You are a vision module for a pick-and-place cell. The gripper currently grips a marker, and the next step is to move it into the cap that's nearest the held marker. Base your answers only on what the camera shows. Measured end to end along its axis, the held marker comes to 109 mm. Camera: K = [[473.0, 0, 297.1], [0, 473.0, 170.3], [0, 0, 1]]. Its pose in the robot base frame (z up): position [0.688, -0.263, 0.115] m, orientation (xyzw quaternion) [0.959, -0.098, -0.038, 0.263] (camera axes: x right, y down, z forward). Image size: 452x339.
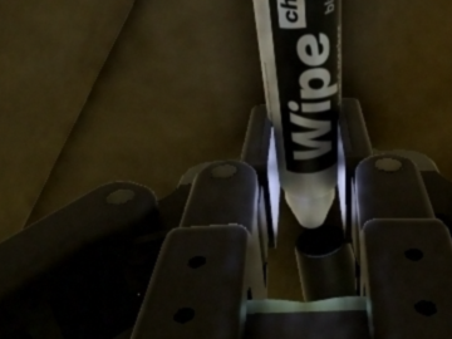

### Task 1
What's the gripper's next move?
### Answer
Swing the marker's back end 6.9° to the left and 11.1° further from the camera, pivoting on its leading end. Move the marker 1 mm to the right and 5 mm nearer to the camera. Then push it straight in.
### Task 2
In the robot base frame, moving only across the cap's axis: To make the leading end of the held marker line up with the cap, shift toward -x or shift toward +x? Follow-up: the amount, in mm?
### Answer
2 mm +x
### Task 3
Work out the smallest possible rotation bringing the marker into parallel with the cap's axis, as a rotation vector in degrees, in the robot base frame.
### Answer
[-10, 0, 8]
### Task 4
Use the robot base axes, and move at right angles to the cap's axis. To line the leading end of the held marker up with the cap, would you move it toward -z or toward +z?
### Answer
+z
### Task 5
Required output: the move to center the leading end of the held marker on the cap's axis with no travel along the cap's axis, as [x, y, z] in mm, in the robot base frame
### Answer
[1.9, 0.0, 4.5]
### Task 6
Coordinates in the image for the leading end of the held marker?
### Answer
(311, 218)
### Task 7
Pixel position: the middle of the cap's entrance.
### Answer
(320, 239)
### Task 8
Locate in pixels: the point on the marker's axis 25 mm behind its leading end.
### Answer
(307, 155)
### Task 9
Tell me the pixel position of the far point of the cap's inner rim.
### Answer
(317, 225)
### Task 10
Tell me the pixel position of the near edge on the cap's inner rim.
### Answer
(324, 255)
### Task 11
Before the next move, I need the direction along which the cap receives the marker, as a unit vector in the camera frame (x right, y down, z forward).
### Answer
[0.21, 0.84, 0.50]
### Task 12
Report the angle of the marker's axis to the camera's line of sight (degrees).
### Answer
43.4
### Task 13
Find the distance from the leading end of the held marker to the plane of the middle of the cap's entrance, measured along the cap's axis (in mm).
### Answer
5
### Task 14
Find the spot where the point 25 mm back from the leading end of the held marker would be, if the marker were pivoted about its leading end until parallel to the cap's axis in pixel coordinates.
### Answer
(294, 147)
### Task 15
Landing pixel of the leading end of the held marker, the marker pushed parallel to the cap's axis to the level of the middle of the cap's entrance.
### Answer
(314, 231)
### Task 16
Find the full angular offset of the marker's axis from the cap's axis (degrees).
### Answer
13.1
